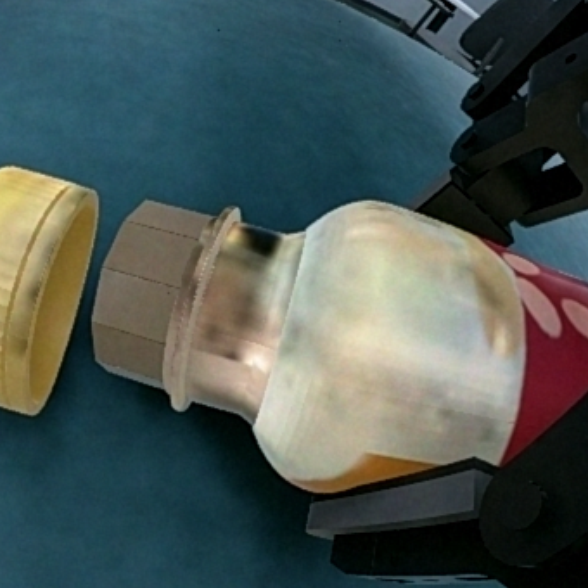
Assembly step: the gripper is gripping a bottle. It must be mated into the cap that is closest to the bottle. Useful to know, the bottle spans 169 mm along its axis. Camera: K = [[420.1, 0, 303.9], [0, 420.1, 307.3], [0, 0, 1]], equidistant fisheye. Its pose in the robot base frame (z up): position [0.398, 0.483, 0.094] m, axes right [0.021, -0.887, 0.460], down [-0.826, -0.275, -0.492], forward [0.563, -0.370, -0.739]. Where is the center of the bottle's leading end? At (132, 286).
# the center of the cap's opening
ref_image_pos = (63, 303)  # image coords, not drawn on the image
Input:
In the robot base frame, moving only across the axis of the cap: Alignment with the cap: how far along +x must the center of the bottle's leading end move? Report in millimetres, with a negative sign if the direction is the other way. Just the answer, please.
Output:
-10
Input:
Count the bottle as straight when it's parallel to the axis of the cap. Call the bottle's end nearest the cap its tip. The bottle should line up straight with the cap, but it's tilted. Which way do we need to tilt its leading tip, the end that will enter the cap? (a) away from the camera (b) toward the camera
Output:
b
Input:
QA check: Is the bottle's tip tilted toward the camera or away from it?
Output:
The tip is tilted 17.4° away from the camera.
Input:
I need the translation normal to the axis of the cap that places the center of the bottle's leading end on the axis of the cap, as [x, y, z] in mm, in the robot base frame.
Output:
[-10.1, 0.0, 4.0]
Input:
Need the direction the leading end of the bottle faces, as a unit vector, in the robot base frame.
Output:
[0.15, 0.95, -0.26]
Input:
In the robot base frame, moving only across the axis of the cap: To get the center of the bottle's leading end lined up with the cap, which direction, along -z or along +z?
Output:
+z
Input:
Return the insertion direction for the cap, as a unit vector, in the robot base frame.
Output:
[0.00, 1.00, 0.00]
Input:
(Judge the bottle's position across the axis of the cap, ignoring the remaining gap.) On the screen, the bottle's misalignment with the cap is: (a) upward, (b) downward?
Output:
(a) upward
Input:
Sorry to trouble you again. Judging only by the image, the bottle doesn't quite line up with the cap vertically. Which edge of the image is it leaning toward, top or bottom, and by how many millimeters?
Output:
Top, 7 mm
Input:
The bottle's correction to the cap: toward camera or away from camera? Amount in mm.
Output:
Toward camera, 9 mm.
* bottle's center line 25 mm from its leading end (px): (255, 320)
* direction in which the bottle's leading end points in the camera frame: [-0.96, -0.26, -0.08]
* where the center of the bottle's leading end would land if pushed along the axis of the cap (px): (80, 270)
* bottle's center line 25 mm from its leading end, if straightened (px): (250, 320)
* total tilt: 17.4°
